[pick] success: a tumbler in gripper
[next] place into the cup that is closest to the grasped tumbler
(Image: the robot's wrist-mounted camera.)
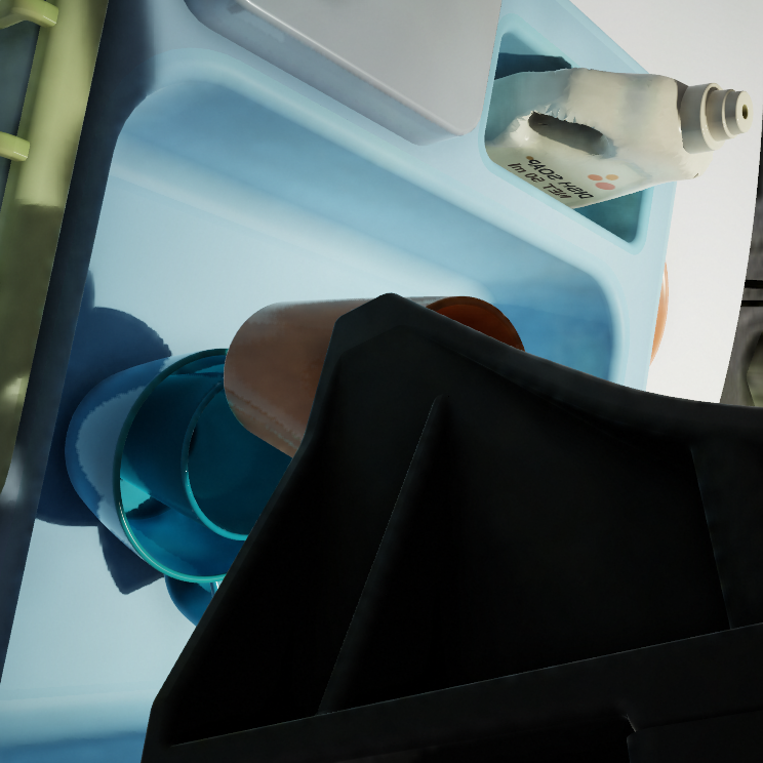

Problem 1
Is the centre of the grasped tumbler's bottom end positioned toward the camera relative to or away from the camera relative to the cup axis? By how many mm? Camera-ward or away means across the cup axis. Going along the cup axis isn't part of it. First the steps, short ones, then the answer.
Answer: Leading end at (281, 370), cup at (258, 455)
Gap along the axis ≈ 16.0 mm
Pushed straight in, it lands at (239, 366)
Its miss has a component of 34.3 px toward the camera
Scale that way ≈ 3.48 px/mm
Offset = 34.3 / 3.48 = 9.9 mm
Answer: Toward, 9.9 mm
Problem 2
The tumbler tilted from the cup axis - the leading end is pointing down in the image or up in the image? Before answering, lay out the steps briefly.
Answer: Leading end at (281, 370)
10 mm back along its center line: (309, 377)
If it were straight, that would be at (311, 373)
The difference has a component of 4.3 px down in the image
At about 4.77 px/mm, that's 4.3 / 4.77 = 0.9 mm
Its rear end leans asin(0.9 / 10) = 5° that way, so its leading end points up in the image
Answer: Up
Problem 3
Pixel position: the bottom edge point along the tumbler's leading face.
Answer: (266, 438)
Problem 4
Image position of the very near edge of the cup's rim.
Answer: (189, 447)
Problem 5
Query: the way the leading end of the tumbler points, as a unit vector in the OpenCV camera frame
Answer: [-0.66, -0.16, 0.74]
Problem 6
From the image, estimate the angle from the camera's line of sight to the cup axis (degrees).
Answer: 37 degrees
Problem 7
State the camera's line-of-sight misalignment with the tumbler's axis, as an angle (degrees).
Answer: 36 degrees
